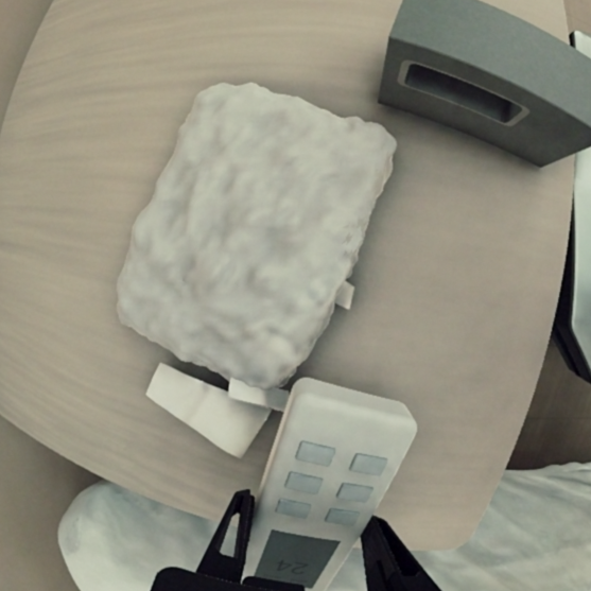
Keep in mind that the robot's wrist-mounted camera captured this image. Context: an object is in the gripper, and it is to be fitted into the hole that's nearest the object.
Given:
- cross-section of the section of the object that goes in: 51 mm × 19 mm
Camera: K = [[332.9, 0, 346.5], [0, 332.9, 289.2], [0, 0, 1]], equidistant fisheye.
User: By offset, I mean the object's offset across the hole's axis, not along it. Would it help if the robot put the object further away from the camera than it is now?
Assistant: Yes

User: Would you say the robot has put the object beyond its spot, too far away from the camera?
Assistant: No

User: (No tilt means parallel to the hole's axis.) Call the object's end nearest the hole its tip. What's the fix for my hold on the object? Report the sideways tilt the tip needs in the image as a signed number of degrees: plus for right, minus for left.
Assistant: -2°

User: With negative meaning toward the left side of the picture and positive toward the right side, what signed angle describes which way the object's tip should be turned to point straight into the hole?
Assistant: -2°

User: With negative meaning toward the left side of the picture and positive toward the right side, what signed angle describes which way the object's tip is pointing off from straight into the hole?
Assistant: +2°

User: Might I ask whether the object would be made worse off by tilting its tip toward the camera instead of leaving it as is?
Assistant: No

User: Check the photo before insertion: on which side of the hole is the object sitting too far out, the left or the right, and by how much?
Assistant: The left, 3.2 mm

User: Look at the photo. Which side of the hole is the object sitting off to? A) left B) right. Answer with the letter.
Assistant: A
